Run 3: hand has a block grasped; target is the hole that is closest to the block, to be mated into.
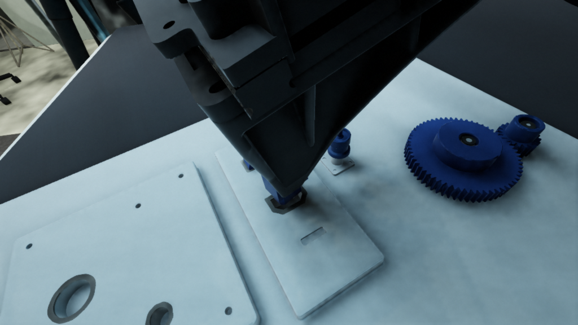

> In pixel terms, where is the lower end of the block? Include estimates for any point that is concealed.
(289, 193)

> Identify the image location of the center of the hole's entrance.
(287, 198)

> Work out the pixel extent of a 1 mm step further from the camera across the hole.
1.5

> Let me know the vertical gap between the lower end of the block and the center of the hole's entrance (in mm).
2.9 mm

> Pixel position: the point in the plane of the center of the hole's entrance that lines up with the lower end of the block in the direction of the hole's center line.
(289, 196)

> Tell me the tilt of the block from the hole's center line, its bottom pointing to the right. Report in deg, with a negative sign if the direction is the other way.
1

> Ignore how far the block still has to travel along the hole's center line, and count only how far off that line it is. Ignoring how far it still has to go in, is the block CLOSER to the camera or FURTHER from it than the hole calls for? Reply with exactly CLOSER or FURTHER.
FURTHER

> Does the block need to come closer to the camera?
Yes.
